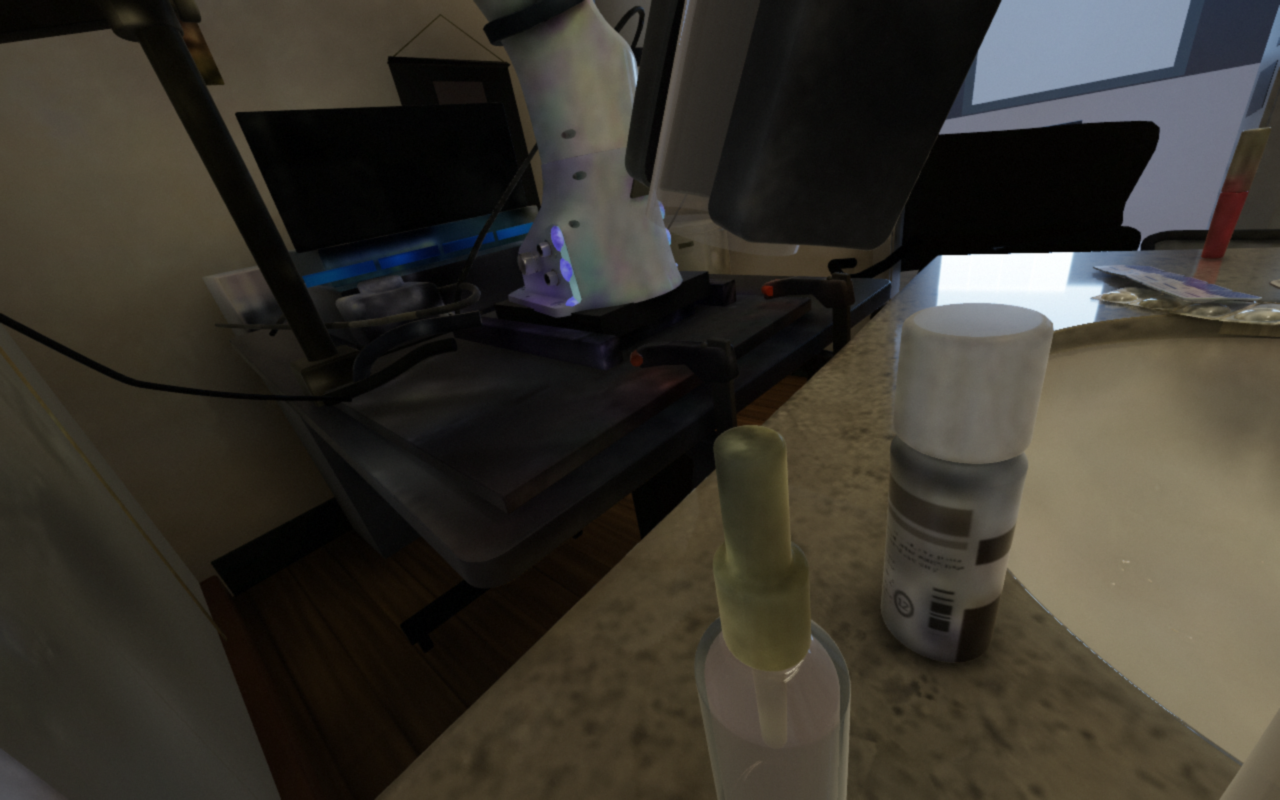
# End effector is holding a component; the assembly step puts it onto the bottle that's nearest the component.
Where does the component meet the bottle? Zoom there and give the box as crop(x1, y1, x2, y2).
crop(510, 100, 930, 520)
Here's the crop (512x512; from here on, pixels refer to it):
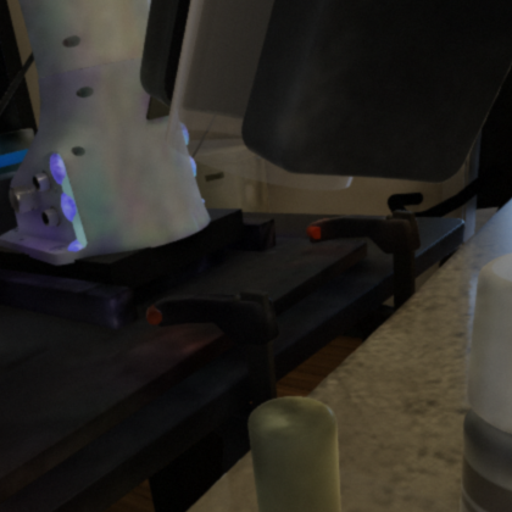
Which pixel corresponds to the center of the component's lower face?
[257, 157]
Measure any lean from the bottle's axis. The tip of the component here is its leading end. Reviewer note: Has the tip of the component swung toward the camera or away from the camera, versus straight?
The tip has swung 5° away from the camera.
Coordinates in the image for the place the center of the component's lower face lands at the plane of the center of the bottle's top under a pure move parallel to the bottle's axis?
[280, 418]
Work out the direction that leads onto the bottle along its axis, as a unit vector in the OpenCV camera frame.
[0.16, 0.89, 0.42]
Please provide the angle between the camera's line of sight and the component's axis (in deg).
79
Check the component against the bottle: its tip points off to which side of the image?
Left
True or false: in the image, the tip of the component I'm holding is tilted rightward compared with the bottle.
False
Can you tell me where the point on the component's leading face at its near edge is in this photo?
[255, 181]
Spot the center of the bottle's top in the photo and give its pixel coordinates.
[290, 414]
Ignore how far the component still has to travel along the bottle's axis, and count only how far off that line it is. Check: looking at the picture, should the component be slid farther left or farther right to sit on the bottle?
Farther right
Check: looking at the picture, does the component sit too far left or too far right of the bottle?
Too far left
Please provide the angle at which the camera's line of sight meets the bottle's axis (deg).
59
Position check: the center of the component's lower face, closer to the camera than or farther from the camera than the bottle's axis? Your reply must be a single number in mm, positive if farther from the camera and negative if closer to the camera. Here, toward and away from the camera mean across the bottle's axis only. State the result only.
-0.9
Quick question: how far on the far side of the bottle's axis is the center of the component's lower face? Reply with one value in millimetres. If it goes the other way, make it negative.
-0.9
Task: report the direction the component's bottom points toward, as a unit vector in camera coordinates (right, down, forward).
[-0.19, 0.82, 0.54]
